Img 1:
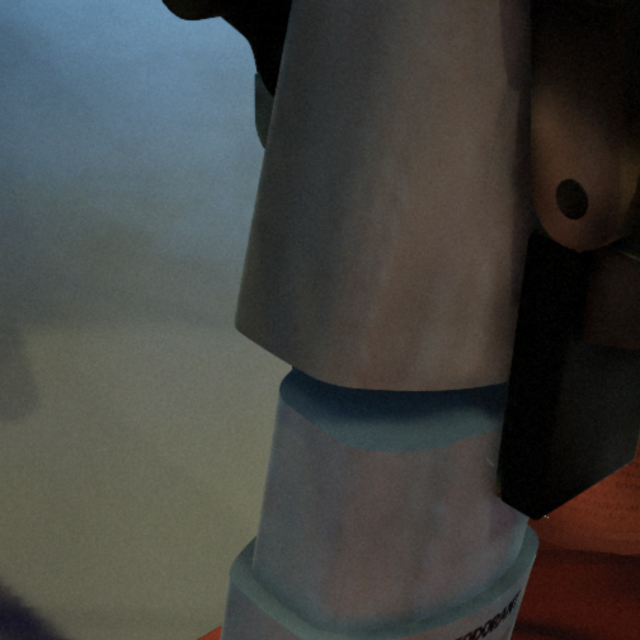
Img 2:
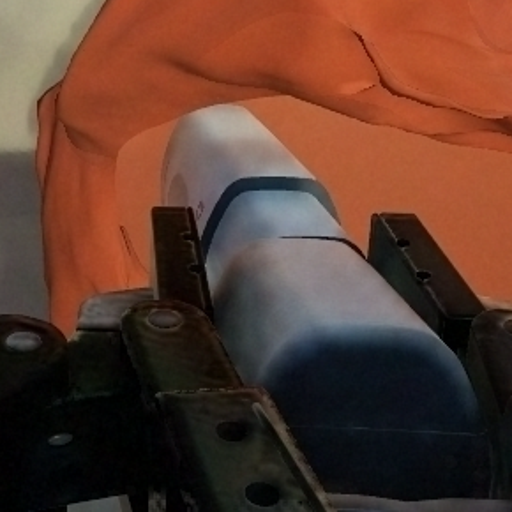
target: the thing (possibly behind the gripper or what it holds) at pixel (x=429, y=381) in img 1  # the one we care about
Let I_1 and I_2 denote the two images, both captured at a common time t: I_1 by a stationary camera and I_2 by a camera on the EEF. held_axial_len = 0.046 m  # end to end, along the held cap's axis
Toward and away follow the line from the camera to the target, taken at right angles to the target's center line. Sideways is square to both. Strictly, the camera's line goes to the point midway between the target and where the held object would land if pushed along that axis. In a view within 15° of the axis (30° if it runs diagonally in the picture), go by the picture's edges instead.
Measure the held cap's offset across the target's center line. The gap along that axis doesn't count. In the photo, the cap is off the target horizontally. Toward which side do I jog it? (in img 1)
The right side

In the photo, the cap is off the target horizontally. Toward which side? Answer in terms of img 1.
The left side

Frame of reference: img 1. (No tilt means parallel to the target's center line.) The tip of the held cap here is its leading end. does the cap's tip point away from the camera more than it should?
no

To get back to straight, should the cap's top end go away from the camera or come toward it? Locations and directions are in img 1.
Toward

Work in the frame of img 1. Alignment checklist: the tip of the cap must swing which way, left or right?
right

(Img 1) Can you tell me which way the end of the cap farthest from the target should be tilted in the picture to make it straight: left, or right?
Left

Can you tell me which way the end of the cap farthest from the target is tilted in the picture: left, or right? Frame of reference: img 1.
Right

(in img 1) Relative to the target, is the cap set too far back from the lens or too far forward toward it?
Too far back from the lens, 0.8 mm.

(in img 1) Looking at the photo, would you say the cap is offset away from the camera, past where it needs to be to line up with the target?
Yes
